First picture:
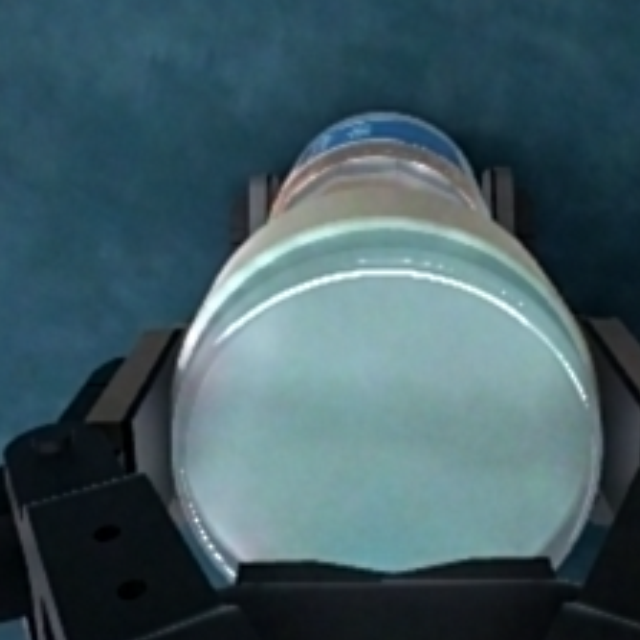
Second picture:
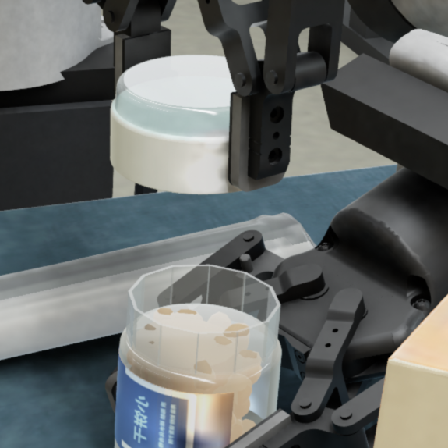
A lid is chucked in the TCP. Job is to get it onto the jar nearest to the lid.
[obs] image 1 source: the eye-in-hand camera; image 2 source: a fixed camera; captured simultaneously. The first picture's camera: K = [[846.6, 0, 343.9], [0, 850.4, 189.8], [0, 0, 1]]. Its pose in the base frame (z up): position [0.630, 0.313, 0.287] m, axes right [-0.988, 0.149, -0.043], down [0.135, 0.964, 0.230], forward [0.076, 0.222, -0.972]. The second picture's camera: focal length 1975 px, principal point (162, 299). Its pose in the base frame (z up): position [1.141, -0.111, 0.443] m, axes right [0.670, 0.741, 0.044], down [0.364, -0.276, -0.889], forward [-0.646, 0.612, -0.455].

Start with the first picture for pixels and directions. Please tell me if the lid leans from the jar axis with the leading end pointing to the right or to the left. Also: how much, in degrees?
Left, 1°

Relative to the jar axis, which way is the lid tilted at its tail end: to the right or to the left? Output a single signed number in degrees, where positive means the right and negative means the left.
+1

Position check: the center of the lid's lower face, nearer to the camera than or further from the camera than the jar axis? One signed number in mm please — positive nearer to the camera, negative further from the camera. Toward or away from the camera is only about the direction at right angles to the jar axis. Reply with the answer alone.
+6

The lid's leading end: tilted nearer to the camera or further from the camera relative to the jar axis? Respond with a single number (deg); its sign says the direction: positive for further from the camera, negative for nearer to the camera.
+1
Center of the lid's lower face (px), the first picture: (380, 369)
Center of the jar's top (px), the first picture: (379, 287)
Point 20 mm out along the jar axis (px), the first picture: (379, 317)
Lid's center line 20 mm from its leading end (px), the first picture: (383, 422)
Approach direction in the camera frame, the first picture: [0.04, -0.23, 0.97]
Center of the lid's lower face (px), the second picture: (198, 159)
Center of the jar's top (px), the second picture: (203, 297)
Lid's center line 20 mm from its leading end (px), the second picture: (199, 111)
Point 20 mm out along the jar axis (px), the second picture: (206, 252)
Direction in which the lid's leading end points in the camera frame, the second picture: [-0.02, 0.90, 0.44]
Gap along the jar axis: 61 mm
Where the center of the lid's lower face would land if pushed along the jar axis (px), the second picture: (190, 300)
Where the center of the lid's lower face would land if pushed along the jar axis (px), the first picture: (381, 264)
